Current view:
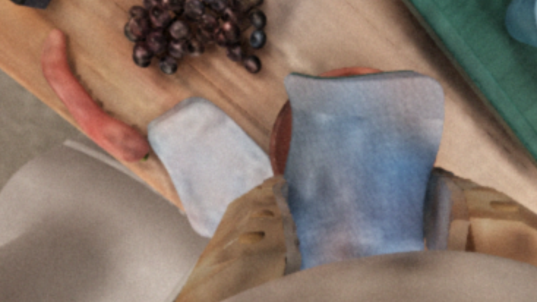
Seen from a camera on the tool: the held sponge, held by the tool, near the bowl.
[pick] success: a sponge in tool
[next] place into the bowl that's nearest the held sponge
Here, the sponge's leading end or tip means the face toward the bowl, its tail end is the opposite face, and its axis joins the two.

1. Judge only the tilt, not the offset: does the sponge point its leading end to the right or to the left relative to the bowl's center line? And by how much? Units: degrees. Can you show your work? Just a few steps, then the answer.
Leading end at (355, 183)
30 mm back along its center line: (357, 209)
If it were straight, that would be at (358, 206)
The difference has a component of 1.0 px to the left
At about 2.23 px/mm, that's 1.0 / 2.23 = 0.4 mm
Its tail end leans asin(0.4 / 30) = 1° that way, so its leading end points to the right
Answer: Right, 1°
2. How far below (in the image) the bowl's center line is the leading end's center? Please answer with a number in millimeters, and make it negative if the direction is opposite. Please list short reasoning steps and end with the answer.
Leading end at (355, 183), bowl at (351, 152)
Gap along the axis ≈ 124.3 mm
Pushed straight in, it lands at (350, 136)
Its miss has a component of 16.1 px toward the top of the picture
Scale that way ≈ 1.09 px/mm
Offset = 16.1 / 1.09 = 14.8 mm
Answer: -14.8
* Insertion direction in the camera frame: [0.08, -0.24, 0.97]
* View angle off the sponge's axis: 23°
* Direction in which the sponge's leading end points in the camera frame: [0.09, -0.29, 0.95]
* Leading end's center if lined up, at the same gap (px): (357, 209)
